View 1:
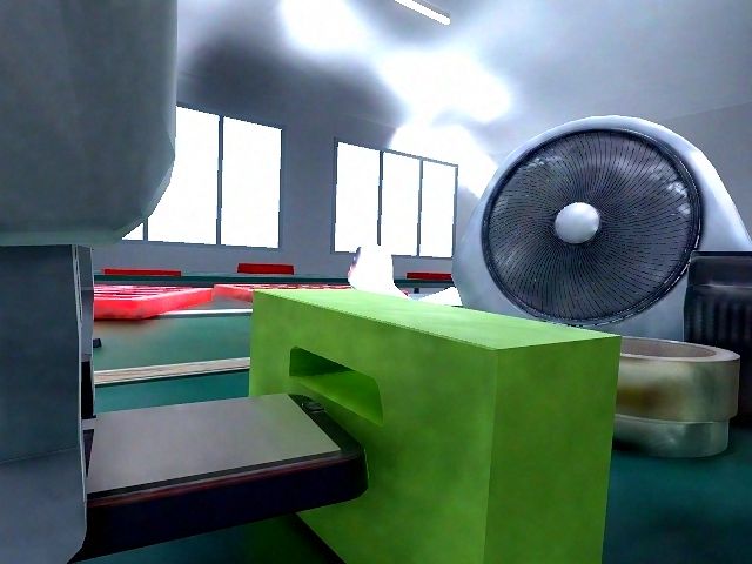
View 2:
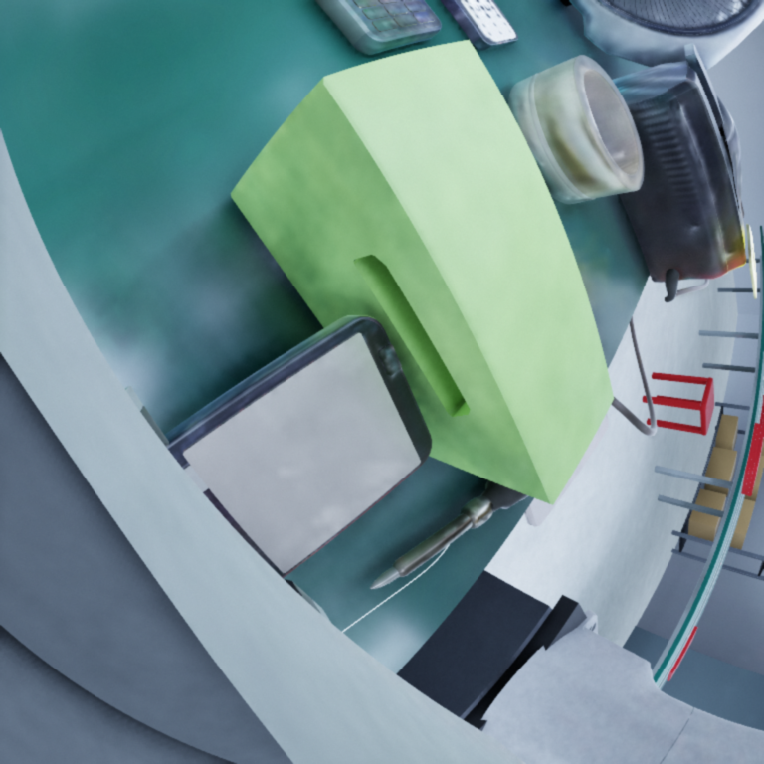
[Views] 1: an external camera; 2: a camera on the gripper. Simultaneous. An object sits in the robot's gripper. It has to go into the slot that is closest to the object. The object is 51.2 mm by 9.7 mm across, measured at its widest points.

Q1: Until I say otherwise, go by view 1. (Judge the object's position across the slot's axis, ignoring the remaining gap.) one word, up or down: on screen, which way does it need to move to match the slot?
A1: up
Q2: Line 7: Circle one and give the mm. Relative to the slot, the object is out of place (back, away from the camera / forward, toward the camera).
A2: Forward, toward the camera, 7.0 mm
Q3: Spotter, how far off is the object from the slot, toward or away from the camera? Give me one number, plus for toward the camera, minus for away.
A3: +7.0 mm
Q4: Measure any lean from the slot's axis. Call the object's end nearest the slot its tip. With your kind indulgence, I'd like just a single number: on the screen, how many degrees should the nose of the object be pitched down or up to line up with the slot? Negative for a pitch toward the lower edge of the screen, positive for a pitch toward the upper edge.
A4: +2°
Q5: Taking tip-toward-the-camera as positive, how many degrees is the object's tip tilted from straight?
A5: 9 degrees
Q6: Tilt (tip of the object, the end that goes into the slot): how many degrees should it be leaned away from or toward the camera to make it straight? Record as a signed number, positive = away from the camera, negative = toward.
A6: 9°
